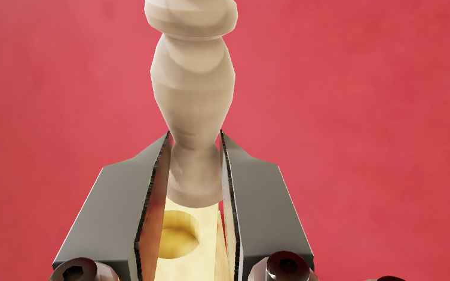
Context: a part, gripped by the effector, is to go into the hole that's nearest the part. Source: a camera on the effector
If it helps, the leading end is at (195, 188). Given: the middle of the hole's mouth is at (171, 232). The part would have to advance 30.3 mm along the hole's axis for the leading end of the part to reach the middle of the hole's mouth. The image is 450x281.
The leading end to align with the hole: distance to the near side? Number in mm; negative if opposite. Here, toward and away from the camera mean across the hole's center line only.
-3.7
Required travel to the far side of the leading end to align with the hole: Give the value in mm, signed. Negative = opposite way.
3.7
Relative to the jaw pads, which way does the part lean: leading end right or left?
left
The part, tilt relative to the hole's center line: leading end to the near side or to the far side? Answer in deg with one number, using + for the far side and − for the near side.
0
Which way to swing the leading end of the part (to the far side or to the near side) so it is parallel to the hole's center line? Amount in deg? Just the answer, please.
0°
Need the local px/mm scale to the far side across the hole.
2.0
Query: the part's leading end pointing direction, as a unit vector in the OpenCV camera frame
[-0.08, 0.80, 0.60]
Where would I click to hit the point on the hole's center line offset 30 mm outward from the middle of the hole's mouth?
(168, 182)
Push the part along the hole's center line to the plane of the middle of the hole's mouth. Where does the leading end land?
(194, 238)
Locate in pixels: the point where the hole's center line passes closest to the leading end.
(168, 181)
